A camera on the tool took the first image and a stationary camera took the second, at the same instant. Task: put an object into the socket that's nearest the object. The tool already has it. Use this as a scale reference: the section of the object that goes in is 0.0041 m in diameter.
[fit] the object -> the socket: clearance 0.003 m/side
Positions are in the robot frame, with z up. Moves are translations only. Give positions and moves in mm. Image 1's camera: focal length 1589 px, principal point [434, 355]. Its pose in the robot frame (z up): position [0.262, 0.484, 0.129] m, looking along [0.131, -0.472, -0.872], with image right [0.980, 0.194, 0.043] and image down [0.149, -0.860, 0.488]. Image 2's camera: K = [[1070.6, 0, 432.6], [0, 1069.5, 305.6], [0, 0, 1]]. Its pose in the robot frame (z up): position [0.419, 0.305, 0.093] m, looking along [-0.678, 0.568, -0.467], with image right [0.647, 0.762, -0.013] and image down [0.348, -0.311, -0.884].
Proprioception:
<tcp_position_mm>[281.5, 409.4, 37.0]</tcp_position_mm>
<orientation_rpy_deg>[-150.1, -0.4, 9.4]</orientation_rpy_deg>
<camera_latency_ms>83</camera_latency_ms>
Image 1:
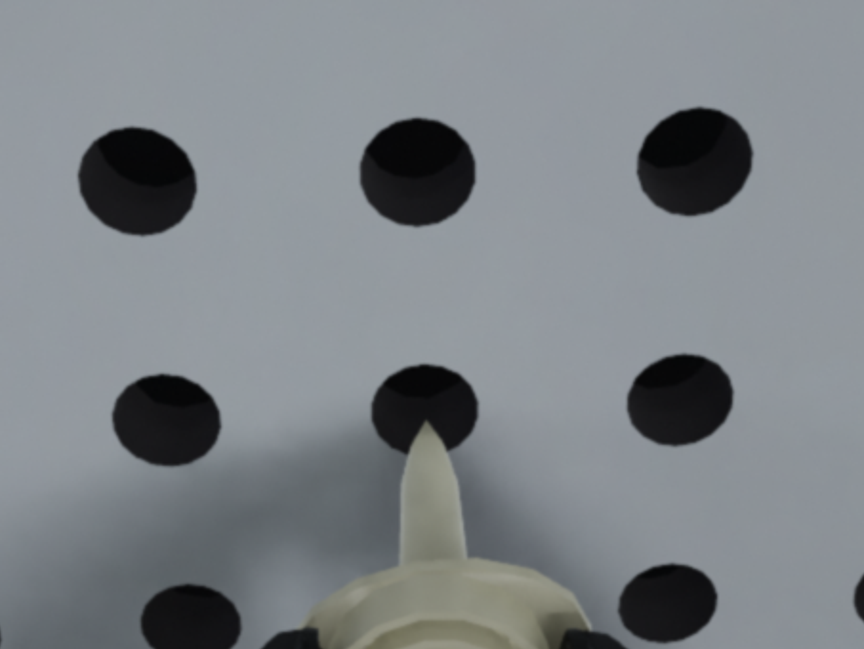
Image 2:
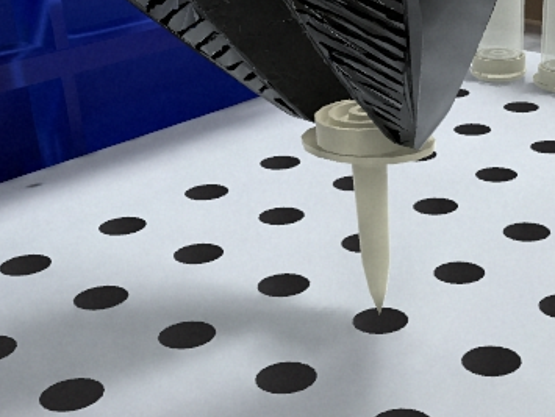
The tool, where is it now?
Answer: [281.5, 409.4, 37.0]
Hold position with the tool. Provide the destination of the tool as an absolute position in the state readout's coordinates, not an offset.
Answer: [281.5, 409.4, 37.0]
